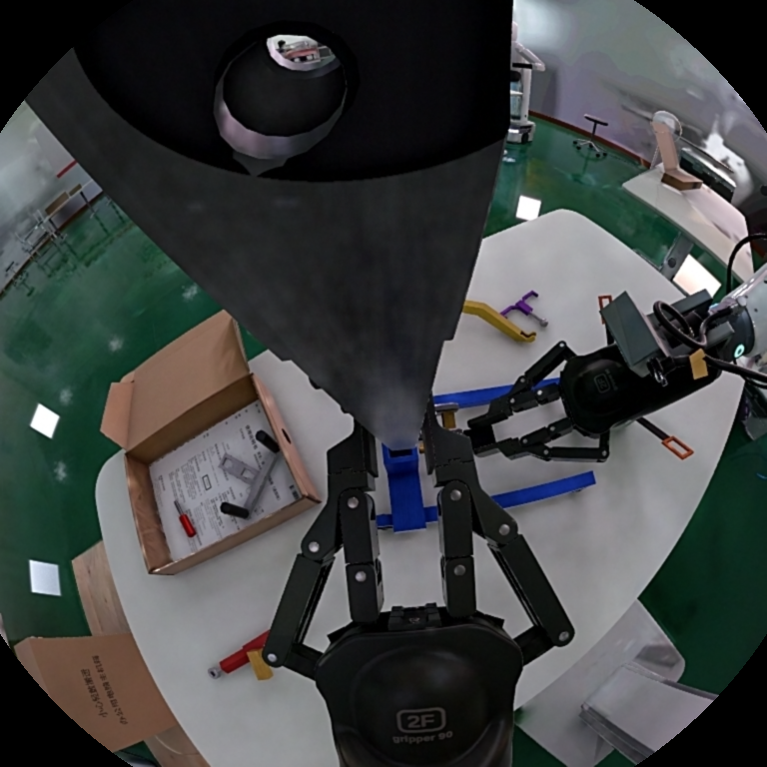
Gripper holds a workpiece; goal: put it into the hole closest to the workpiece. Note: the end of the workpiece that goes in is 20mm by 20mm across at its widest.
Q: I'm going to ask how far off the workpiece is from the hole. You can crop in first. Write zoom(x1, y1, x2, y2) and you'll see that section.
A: zoom(320, 380, 460, 520)
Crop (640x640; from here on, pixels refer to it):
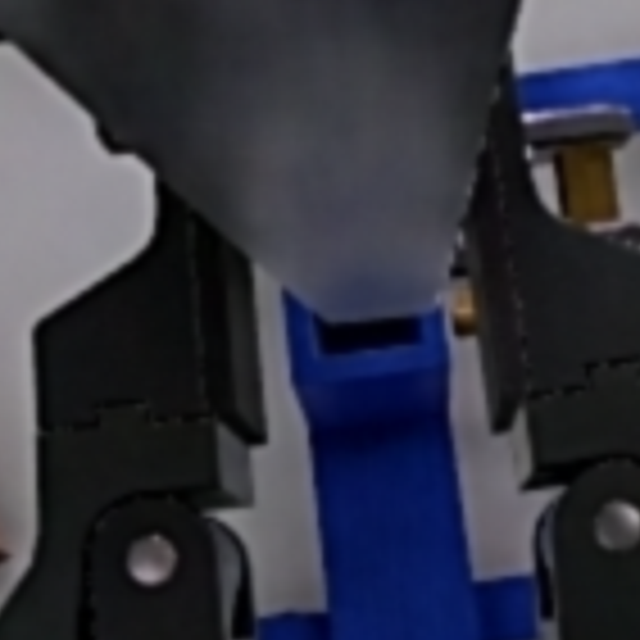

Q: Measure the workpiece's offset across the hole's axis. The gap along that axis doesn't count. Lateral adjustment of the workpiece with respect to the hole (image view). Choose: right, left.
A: Left

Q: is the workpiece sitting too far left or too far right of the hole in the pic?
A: too far right

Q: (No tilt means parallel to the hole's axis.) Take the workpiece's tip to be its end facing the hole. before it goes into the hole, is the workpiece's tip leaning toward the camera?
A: no

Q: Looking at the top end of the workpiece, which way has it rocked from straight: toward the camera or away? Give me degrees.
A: Toward the camera, 14°

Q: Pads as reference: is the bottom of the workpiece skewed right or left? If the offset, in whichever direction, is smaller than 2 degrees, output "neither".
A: neither

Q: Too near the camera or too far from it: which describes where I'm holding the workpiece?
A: Too near the camera.

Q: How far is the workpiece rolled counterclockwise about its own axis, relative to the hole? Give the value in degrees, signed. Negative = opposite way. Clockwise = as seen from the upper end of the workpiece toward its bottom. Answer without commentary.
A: -1

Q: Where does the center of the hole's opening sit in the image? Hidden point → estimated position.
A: (362, 301)

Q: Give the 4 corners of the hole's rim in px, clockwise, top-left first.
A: (304, 258), (407, 245), (421, 344), (315, 357)

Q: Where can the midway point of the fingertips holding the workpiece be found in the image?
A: (328, 22)

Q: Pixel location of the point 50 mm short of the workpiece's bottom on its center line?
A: (366, 231)

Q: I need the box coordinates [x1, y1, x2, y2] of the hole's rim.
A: [304, 245, 421, 357]

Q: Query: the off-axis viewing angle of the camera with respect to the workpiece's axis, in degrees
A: 6 degrees

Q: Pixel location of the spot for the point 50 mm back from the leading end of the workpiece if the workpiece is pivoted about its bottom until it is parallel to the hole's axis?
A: (362, 149)

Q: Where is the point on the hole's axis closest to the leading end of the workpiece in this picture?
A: (353, 240)

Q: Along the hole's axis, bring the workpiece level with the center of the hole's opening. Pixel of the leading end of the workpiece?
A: (382, 322)
